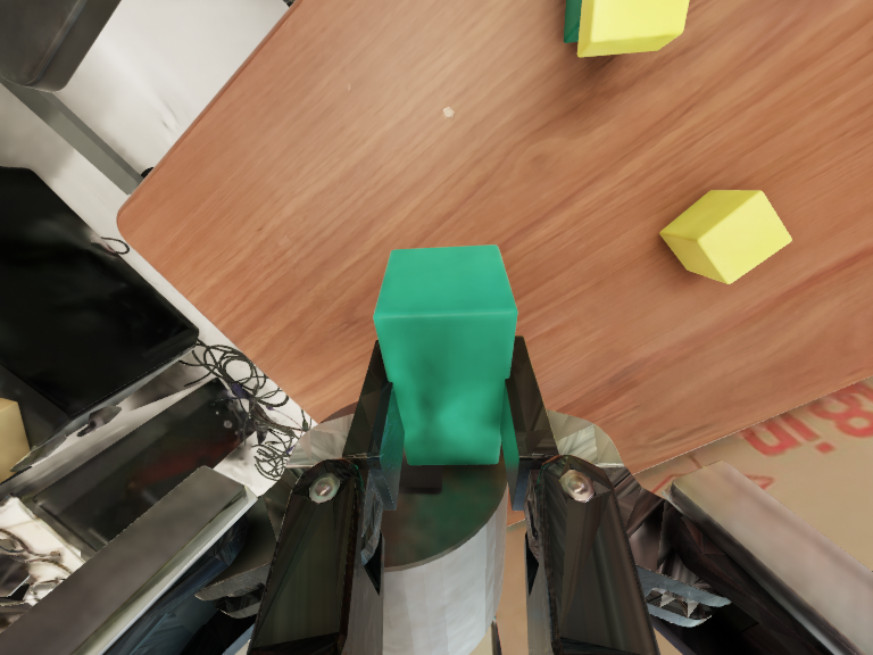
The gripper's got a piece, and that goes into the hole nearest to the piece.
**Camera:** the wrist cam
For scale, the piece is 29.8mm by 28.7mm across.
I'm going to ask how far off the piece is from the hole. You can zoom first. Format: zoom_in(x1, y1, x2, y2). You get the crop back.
zoom_in(280, 230, 640, 590)
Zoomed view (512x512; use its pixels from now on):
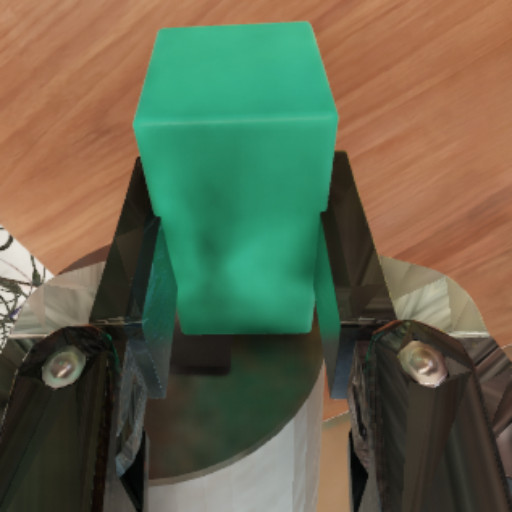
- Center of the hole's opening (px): [167, 315]
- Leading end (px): [244, 277]
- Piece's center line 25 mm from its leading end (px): [241, 209]
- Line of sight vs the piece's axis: 33°
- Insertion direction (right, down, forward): [0.05, 0.92, 0.39]
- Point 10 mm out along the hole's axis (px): [162, 282]
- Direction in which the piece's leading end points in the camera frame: [0.06, 0.77, 0.64]
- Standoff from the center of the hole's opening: 6.4 mm
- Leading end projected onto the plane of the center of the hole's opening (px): [245, 297]
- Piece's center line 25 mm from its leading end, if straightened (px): [241, 187]

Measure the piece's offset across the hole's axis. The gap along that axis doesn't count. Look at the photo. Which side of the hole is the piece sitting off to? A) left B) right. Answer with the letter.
B

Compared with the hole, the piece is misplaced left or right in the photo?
Right

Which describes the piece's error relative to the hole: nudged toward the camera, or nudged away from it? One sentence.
It's nudged away from the camera.

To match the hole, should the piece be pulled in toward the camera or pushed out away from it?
Pulled in

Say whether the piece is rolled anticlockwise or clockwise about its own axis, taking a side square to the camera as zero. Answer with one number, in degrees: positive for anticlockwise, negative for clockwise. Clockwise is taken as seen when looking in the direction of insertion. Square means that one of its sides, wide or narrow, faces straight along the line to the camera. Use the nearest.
-1

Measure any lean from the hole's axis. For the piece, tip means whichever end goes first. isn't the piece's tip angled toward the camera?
no

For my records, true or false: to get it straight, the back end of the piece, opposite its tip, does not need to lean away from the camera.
False

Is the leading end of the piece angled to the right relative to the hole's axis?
Yes

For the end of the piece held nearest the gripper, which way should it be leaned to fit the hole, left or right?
right
